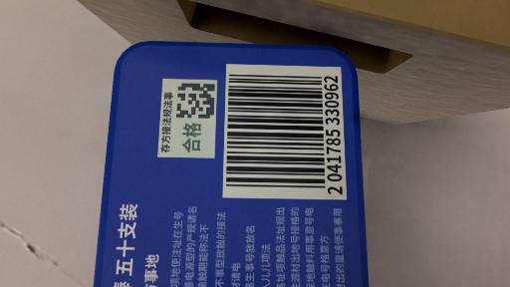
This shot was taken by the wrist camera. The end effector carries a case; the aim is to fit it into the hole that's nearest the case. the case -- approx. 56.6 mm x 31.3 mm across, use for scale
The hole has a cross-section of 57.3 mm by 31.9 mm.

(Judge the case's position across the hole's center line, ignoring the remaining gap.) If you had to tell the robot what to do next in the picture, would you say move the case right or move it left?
I'd say move it right.
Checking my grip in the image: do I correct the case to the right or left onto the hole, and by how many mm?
Right, 11.8 mm
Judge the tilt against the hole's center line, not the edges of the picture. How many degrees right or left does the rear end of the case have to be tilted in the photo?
12° left.
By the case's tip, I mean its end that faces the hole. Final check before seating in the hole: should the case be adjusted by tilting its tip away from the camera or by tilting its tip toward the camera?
It should be adjusted by tilting its tip 18° toward the camera.
